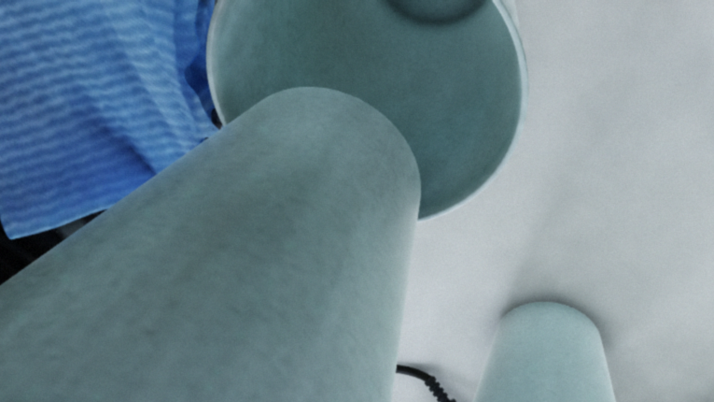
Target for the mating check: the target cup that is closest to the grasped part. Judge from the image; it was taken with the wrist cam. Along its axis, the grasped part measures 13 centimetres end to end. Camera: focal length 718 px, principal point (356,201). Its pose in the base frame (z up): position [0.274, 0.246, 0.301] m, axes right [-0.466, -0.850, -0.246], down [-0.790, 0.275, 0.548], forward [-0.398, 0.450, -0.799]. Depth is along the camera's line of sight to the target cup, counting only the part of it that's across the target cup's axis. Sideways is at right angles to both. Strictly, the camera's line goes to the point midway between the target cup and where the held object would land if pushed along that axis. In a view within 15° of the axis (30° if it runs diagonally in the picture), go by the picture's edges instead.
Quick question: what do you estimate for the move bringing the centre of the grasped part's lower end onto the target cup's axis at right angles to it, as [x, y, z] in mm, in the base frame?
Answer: [17.6, -19.4, 0.0]

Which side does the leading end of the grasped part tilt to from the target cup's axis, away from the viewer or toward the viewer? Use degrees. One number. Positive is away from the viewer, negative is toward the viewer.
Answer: -1

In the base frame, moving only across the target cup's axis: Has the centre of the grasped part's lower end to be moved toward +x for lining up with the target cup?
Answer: yes

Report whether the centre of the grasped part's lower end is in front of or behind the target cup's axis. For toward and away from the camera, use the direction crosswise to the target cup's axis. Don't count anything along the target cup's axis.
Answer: behind

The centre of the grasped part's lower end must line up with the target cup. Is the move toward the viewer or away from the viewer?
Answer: toward

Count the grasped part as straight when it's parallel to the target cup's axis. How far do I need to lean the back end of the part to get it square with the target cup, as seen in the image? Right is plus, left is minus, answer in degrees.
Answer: 2°

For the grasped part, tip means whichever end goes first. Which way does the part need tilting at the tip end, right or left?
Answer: Left

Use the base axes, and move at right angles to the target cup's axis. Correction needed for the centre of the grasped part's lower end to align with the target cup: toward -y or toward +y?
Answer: -y

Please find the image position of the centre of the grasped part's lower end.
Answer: (326,174)

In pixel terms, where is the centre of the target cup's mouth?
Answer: (359,91)

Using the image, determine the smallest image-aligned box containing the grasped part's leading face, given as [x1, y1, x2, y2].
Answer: [236, 85, 421, 252]

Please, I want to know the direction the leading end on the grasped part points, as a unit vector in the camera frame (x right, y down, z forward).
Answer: [0.28, -0.54, 0.79]

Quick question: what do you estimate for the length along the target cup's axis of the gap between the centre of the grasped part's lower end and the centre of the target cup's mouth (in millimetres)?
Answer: 4.6 mm

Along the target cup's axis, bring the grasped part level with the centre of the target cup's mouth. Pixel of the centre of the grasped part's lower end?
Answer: (330,166)

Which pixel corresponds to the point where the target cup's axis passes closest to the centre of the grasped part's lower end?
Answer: (355,99)

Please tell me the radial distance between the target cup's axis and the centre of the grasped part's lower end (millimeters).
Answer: 26.2 mm
